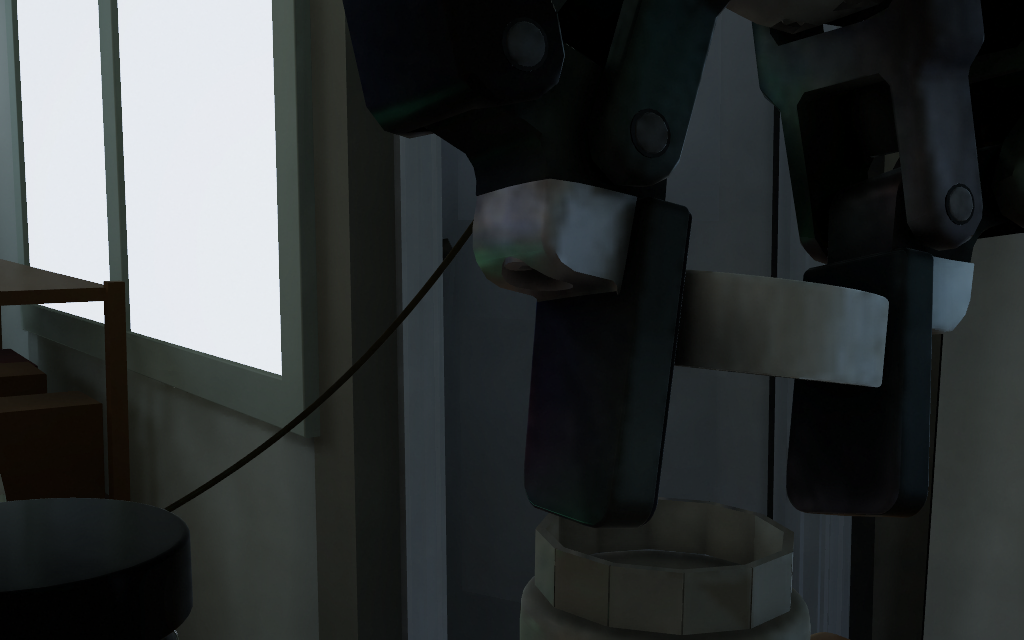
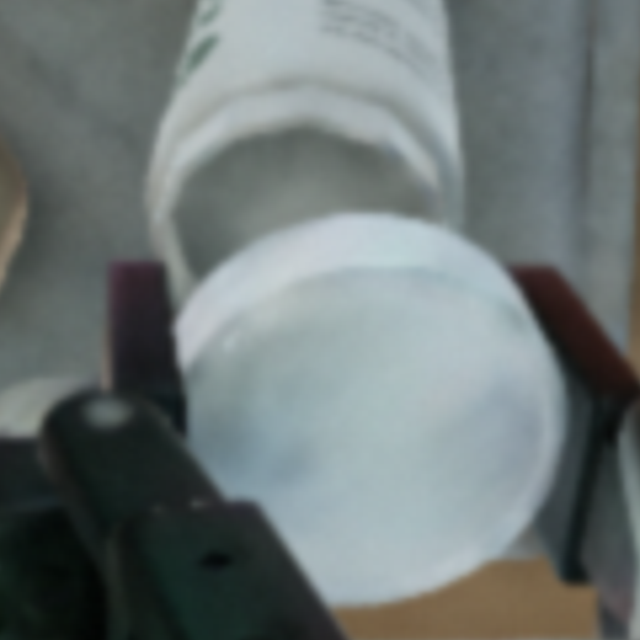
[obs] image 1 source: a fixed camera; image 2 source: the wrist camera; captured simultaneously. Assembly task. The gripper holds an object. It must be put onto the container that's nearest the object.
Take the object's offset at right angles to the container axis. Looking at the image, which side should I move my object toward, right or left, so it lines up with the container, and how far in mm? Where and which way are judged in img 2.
Left, 6.5 mm

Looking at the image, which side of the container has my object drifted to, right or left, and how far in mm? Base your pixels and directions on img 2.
Right, 6.5 mm

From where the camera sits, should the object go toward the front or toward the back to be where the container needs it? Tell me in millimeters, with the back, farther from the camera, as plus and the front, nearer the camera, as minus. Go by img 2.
-3.9 mm

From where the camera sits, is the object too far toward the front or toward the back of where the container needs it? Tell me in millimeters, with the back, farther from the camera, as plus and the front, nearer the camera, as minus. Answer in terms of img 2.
+3.9 mm

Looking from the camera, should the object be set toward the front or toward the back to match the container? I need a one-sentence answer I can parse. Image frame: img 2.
It should be set toward the front.

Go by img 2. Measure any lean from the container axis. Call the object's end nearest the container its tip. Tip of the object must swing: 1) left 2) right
2

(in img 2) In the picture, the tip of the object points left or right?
left

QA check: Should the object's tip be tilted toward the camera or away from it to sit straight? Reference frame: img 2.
The tip should be tilted 4° toward the camera.

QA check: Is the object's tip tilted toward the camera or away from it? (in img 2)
The tip is tilted 4° away from the camera.

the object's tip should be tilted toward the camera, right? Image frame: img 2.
yes
